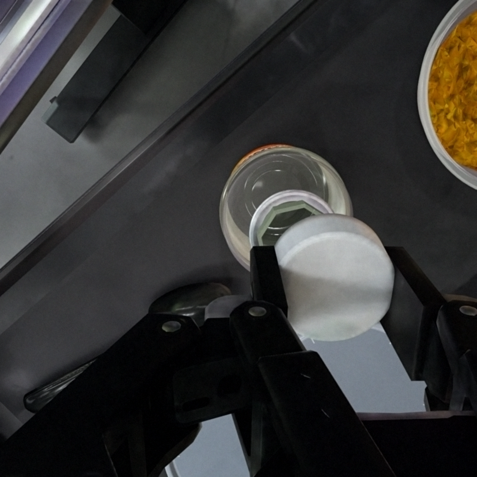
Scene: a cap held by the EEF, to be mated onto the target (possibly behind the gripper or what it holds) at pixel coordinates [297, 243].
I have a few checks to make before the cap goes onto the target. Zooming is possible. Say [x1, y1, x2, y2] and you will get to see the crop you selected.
[230, 160, 410, 340]
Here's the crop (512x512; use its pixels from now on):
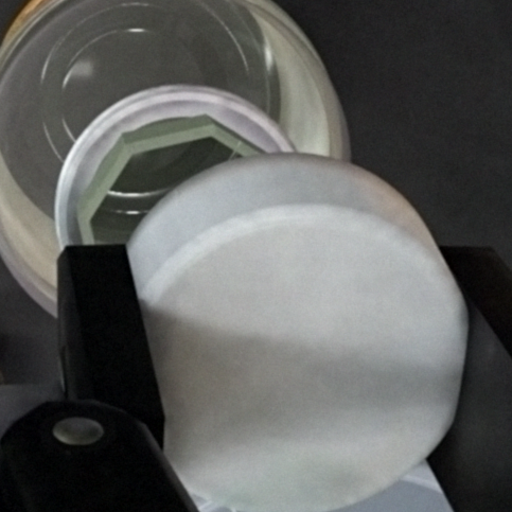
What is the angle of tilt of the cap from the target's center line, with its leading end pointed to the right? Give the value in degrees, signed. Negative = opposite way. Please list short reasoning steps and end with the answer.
Leading end at [275, 305]
10 mm back along its center line: [291, 351]
If it were straight, that would be at [290, 330]
The difference has a component of 1.7 px to the right
At about 10.27 px/mm, that's 1.7 / 10.27 = 0.2 mm
Its back end leans asin(0.2 / 10) = 1° that way, so its leading end points to the left
Answer: -1
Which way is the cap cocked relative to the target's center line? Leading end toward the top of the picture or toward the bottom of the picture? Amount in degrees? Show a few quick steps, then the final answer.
Leading end at [275, 305]
10 mm back along its center line: [291, 351]
If it were straight, that would be at [290, 330]
The difference has a component of 21.3 px toward the bottom of the picture
At about 9.9 px/mm, that's 21.3 / 9.9 = 2.2 mm
Its back end leans asin(2.2 / 10) = 13° that way, so its leading end points toward the top of the picture
Answer: up, 13°
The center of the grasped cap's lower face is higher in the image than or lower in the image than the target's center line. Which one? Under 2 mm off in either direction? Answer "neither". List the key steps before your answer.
Leading end at [275, 305], target at [192, 238]
Gap along the axis ≈ 36.6 mm
Pushed straight on, it lands at [233, 233]
Its miss has a component of 4.8 px toward the top of the picture
Scale that way ≈ 7.76 px/mm
Offset = 4.8 / 7.76 = 0.6 mm
Answer: neither
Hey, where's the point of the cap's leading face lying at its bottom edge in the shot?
[265, 449]
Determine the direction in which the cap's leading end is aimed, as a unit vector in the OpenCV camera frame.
[-0.01, -0.40, 0.92]
